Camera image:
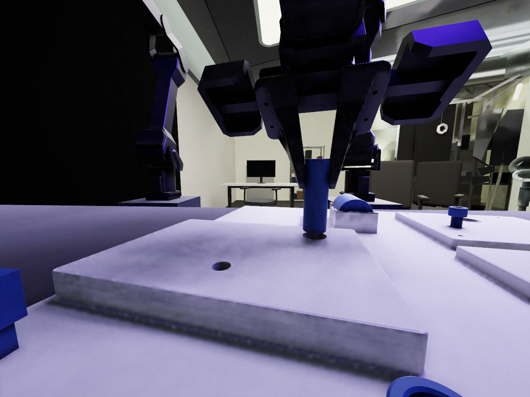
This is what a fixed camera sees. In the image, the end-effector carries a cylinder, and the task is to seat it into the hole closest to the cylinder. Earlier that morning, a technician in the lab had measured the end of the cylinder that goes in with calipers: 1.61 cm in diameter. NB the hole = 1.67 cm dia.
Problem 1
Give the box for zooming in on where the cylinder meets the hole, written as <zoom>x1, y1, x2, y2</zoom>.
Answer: <zoom>270, 150, 380, 260</zoom>
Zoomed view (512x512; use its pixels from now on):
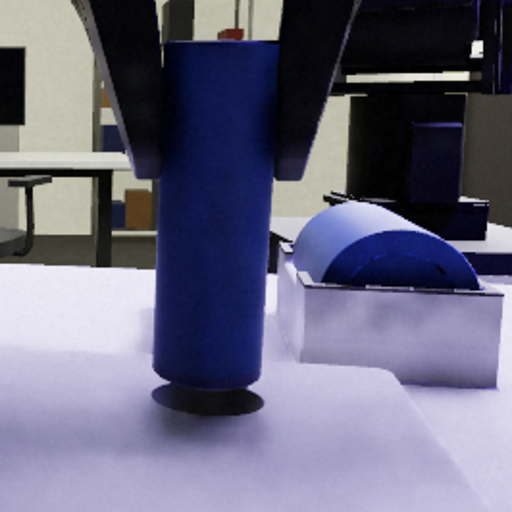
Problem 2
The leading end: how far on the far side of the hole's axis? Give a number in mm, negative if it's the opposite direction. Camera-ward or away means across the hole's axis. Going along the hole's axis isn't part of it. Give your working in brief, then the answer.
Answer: Leading end at (205, 371), hole at (206, 397)
Gap along the axis ≈ 4.4 mm
Pushed straight in, it lands at (204, 399)
Its miss has a component of 3.0 px towards the camera
Scale that way ≈ 2.0 px/mm
Offset = 3.0 / 2.0 = 1.5 mm
Answer: -1.5
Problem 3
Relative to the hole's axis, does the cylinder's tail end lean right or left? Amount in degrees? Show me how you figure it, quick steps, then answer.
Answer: Leading end at (205, 371)
30 mm back along its center line: (214, 177)
If it were straight, that would be at (212, 175)
The difference has a component of 2.3 px right
At about 7.04 px/mm, that's 2.3 / 7.04 = 0.3 mm
Its tail end leans asin(0.3 / 30) = 1° that way, so its leading end points left
Answer: Right, 1 degree
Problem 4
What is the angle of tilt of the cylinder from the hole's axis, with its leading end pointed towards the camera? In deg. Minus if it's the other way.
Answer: -5
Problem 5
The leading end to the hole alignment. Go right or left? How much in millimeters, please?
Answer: Right, 0.3 mm
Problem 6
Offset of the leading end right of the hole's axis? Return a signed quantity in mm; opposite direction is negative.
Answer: -0.3
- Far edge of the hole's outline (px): (207, 381)
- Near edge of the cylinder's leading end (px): (204, 392)
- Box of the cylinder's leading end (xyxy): [152, 353, 260, 392]
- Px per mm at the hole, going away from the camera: 2.0
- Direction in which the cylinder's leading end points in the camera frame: [0.01, 0.98, 0.21]
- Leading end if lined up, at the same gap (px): (207, 369)
